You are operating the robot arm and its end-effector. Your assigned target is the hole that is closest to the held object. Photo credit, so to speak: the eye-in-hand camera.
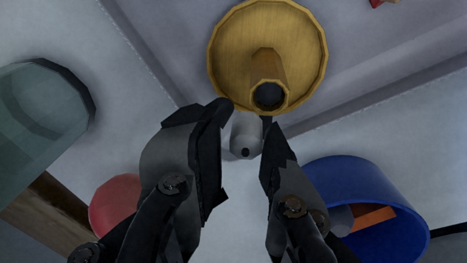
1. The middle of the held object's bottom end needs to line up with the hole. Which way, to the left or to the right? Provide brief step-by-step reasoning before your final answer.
Leading end at (247, 121), hole at (268, 98)
Gap along the axis ≈ 12.1 mm
Pushed straight in, it lands at (248, 111)
Its miss has a component of 21.2 px to the left
Scale that way ≈ 1.72 px/mm
Offset = 21.2 / 1.72 = 12.3 mm
So: Right
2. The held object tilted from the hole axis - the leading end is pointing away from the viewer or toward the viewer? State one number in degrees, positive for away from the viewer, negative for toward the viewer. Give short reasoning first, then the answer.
Leading end at (247, 121)
20 mm back along its center line: (245, 145)
If it were straight, that would be at (246, 142)
The difference has a component of 2.9 px away from the viewer
At about 1.68 px/mm, that's 2.9 / 1.68 = 1.7 mm
Its rear end leans asin(1.7 / 20) = 5° that way, so its leading end points toward the viewer
So: -5
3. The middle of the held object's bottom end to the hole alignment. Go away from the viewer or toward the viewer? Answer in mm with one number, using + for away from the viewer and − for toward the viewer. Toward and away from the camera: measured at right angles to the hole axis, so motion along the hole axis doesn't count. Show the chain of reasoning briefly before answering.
Leading end at (247, 121), hole at (268, 98)
Gap along the axis ≈ 12.1 mm
Pushed straight in, it lands at (248, 111)
Its miss has a component of 13.1 px away from the viewer
Scale that way ≈ 1.54 px/mm
Offset = 13.1 / 1.54 = 8.5 mm
So: -8.5
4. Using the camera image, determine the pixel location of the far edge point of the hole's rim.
(268, 113)
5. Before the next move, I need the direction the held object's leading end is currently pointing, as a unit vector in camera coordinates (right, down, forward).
[0.08, -0.60, 0.79]
